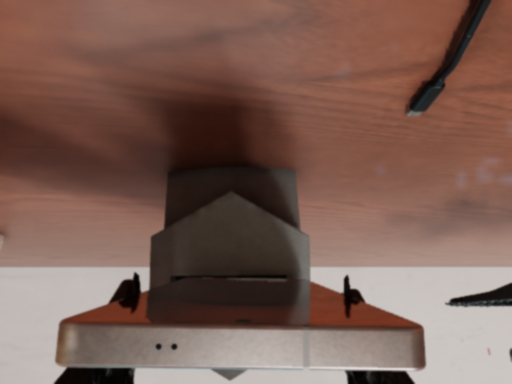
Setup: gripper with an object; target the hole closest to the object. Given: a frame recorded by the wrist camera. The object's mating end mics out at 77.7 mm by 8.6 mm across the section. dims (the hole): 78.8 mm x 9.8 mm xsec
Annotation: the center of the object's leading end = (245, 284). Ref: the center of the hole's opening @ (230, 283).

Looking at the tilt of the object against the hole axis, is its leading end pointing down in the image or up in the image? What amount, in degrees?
3 degrees down

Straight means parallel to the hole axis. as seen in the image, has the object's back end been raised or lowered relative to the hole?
it's been raised.

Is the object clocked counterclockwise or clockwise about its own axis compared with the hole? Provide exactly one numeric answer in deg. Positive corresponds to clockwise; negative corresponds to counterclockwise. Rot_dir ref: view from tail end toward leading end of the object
1

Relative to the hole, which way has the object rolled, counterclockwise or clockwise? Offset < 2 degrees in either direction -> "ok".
ok

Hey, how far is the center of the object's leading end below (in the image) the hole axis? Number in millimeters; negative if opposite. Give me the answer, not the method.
0
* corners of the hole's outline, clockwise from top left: (170, 276), (289, 275), (290, 290), (170, 291)
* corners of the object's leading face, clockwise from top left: (188, 276), (303, 278), (303, 292), (187, 290)
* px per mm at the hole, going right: 1.5
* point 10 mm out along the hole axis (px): (229, 285)
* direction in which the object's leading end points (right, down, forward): [-0.02, 0.18, 0.98]

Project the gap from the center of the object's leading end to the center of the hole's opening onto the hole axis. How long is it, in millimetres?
Unclear when looking along the axis: probably 0 to 18 mm. A look from the side would help.
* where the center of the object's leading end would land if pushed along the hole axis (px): (245, 283)
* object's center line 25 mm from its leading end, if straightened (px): (245, 290)
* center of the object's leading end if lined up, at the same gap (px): (230, 284)
